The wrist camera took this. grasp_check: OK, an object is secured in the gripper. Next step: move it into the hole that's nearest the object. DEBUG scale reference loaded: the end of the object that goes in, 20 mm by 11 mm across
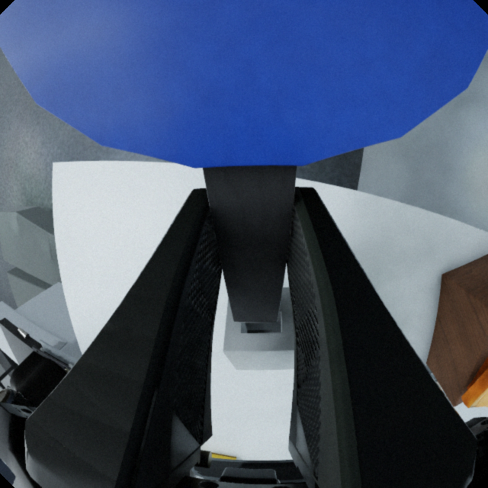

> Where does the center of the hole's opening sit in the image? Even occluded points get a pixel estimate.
(261, 322)
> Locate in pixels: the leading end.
(255, 318)
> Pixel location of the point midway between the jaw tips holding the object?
(253, 215)
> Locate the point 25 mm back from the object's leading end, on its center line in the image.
(255, 292)
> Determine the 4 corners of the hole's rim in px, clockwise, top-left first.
(241, 312), (281, 311), (282, 332), (240, 333)
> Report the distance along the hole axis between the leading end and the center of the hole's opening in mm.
6.0 mm
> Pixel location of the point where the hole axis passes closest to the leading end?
(260, 317)
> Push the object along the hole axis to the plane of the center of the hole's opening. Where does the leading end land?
(256, 323)
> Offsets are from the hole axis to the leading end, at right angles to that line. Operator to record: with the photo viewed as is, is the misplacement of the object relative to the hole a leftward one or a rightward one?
Leftward
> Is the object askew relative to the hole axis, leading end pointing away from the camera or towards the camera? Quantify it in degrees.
1.1° away
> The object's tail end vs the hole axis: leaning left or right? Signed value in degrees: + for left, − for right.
-4.1
